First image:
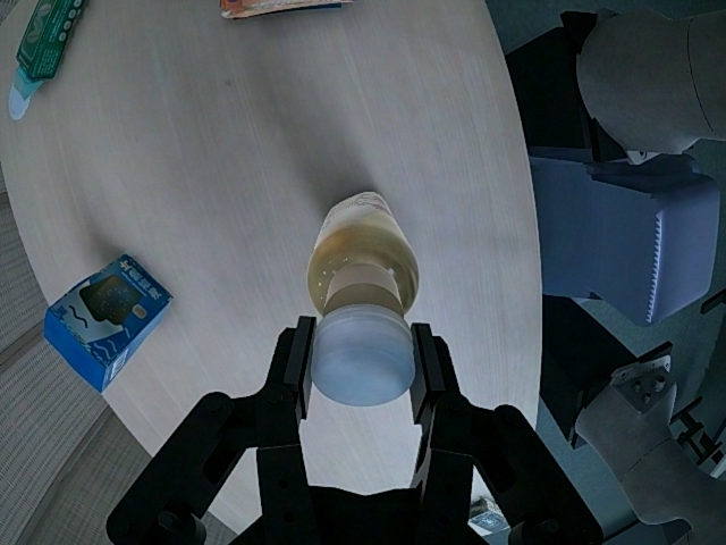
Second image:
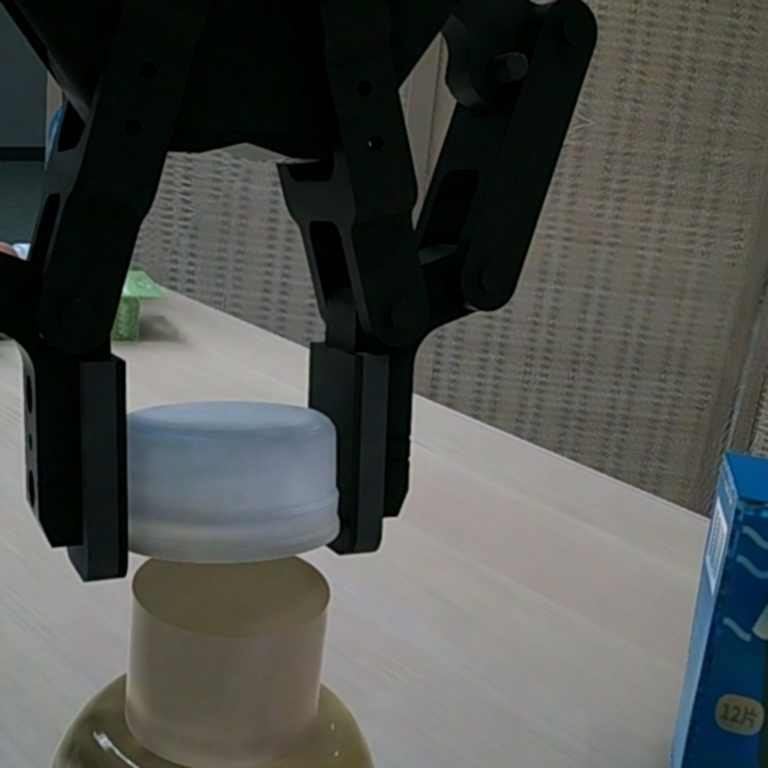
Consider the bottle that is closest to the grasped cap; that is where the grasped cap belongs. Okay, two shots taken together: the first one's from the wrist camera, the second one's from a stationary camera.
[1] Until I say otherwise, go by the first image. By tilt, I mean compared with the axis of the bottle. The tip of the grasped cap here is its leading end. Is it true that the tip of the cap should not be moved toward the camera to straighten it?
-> Yes

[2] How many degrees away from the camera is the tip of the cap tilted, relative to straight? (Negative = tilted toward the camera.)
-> -12°

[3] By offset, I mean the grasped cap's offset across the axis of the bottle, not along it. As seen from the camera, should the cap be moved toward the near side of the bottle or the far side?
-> near

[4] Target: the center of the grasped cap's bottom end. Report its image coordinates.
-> (362, 341)

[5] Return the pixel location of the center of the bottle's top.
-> (363, 320)

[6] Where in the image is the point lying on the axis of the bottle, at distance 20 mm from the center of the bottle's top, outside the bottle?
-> (363, 346)

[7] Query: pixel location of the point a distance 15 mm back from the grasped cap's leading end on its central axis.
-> (363, 369)

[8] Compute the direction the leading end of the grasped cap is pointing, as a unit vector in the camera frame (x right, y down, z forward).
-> [0.00, -0.55, 0.83]

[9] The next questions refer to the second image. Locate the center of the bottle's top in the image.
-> (232, 585)

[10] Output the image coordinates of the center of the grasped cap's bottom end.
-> (225, 530)

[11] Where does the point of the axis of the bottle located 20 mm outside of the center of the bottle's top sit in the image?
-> (241, 482)

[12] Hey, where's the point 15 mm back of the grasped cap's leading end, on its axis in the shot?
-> (225, 449)

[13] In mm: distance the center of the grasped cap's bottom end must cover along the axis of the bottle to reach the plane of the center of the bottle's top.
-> 8 mm

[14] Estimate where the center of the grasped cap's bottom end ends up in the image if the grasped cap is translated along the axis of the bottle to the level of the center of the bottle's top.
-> (222, 570)

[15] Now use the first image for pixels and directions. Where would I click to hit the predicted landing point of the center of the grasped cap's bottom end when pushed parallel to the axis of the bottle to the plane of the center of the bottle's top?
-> (362, 331)

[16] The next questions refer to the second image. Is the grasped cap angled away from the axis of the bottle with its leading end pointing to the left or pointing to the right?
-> right

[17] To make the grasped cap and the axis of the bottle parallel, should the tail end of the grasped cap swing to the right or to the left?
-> right
